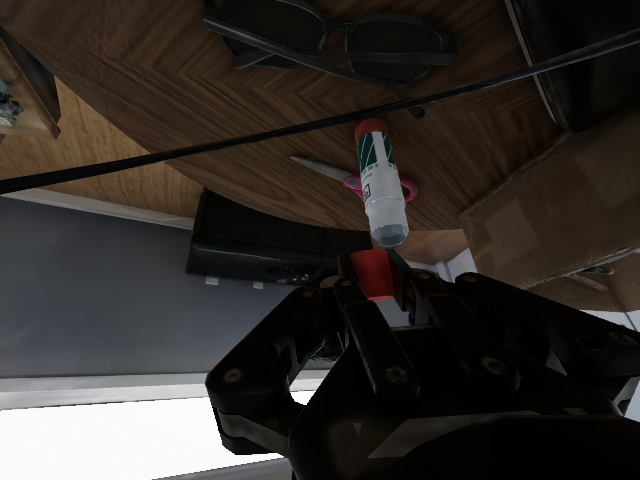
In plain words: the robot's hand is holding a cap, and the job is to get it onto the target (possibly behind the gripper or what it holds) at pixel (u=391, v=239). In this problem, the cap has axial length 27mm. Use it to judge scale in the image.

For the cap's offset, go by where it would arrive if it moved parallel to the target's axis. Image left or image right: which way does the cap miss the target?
Image left
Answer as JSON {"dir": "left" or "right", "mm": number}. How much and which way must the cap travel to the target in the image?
{"dir": "right", "mm": 16.5}
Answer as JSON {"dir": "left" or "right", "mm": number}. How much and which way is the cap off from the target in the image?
{"dir": "left", "mm": 16.5}
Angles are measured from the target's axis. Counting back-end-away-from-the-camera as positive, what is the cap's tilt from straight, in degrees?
9 degrees
